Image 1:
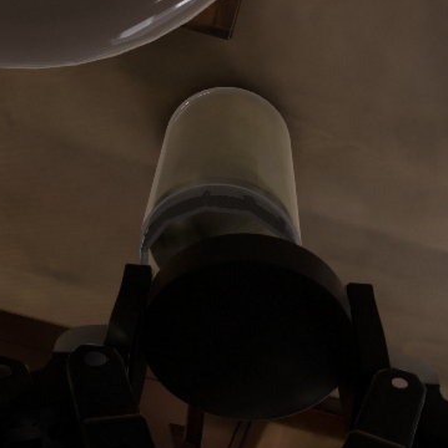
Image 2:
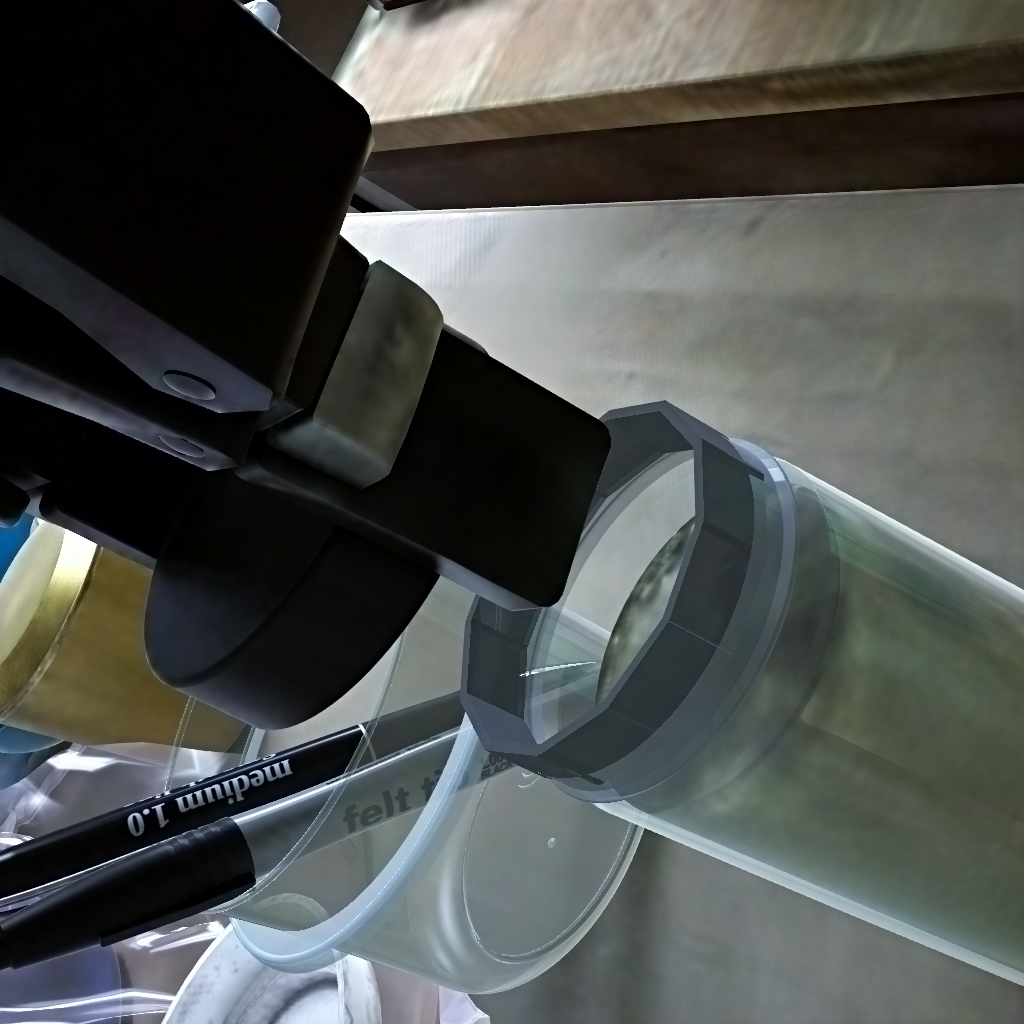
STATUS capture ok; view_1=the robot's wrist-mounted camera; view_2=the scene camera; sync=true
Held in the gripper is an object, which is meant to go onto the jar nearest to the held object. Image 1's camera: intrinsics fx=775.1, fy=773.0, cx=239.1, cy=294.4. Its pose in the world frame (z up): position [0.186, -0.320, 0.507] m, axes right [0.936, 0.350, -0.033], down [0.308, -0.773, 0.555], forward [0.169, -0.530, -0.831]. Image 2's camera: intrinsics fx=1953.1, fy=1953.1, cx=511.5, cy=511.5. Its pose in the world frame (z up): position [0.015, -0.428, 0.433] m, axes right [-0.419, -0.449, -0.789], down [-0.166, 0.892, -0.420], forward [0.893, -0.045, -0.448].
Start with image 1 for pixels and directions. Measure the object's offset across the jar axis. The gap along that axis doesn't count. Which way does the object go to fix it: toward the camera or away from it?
Away from the camera, 4.4 mm.

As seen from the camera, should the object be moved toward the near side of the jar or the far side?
far

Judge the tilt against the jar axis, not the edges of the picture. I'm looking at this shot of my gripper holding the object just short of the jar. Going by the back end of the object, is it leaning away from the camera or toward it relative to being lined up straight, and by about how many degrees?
Away from the camera, 3°
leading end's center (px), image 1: (248, 316)
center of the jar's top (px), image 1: (218, 278)
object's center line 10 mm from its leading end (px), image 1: (247, 341)
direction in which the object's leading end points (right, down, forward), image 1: [0.03, -0.59, 0.80]
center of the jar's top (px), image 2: (575, 574)
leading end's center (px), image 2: (361, 530)
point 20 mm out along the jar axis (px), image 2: (438, 502)
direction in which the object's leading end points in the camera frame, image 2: [0.78, 0.46, 0.43]
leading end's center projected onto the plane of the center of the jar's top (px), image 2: (523, 612)
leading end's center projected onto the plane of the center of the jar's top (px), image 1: (250, 267)

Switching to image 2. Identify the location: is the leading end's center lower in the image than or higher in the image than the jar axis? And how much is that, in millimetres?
lower, 6.9 mm

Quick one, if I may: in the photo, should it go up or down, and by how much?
Up, 6.9 mm
